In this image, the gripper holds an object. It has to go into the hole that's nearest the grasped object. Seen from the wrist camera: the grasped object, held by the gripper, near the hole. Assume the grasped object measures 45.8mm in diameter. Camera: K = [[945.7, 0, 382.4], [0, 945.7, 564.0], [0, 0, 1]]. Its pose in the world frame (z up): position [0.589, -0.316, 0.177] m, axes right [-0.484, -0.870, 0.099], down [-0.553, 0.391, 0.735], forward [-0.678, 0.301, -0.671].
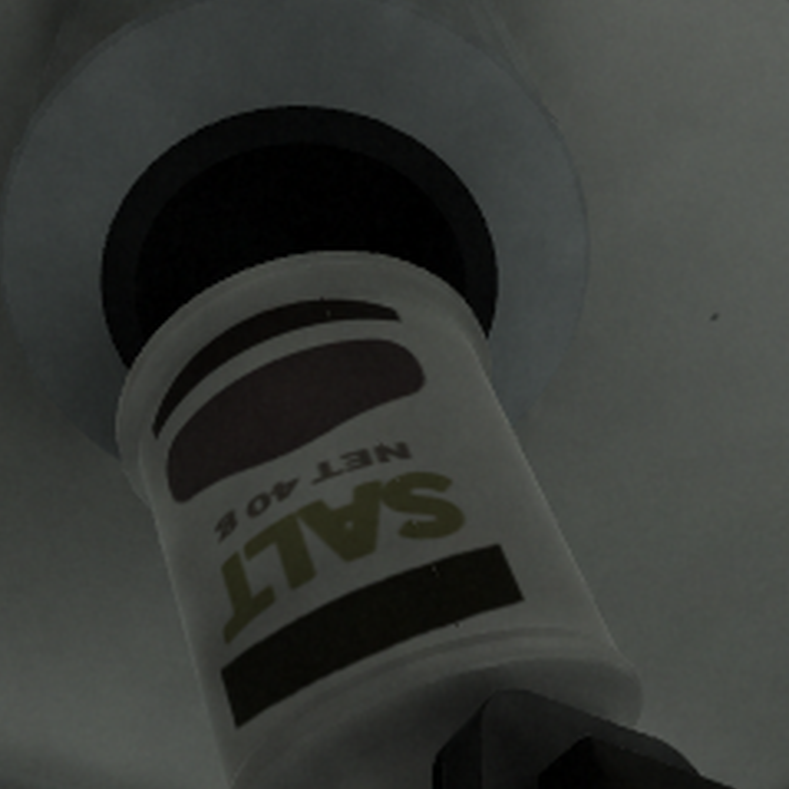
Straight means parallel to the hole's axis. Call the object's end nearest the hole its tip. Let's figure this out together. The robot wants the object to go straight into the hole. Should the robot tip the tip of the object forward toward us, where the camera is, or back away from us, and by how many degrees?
Back away from us, 6.4 degrees.
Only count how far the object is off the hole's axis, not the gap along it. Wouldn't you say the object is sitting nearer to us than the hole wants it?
Yes
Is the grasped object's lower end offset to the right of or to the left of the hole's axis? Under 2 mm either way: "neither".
neither
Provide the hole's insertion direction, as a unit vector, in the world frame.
[0.00, 0.00, -1.00]
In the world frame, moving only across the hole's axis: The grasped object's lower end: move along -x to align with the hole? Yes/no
Yes
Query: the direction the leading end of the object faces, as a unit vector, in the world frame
[0.19, 0.12, -0.97]
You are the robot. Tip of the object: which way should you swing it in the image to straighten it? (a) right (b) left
a
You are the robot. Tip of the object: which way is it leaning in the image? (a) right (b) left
b
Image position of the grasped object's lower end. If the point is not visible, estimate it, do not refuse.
(308, 412)
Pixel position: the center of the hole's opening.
(303, 308)
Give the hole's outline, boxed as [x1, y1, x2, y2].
[134, 143, 466, 435]
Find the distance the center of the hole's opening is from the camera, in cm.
14.2 cm
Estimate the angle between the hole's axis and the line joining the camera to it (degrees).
32.3
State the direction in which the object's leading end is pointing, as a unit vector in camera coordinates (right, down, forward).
[-0.30, -0.77, 0.56]
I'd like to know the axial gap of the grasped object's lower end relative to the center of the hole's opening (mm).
28.3
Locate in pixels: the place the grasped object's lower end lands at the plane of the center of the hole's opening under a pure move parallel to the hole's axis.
(299, 287)
